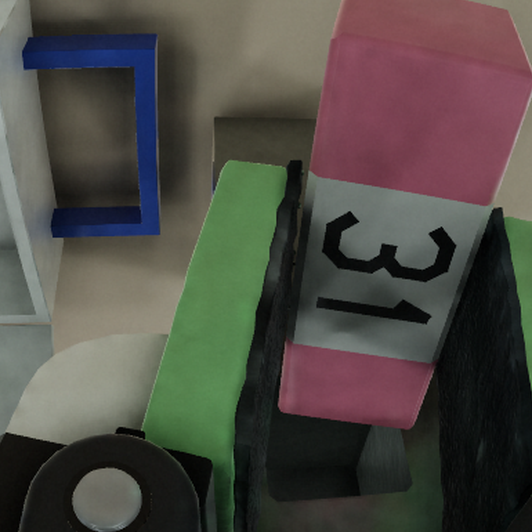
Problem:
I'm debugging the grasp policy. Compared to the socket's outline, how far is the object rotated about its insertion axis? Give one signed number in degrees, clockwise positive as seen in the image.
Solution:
13°
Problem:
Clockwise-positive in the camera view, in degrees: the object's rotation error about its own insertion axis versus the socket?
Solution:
13°
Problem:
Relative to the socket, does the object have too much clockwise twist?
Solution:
Yes.
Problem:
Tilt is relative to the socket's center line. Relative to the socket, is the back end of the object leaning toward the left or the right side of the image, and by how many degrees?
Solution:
Toward the left side, 2 degrees
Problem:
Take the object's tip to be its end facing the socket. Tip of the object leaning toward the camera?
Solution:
Yes
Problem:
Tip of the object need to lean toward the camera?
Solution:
No
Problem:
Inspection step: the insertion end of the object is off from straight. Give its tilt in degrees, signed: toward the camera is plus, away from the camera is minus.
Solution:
6°
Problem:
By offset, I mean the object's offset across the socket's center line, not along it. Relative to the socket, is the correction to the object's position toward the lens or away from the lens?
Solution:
Toward the lens
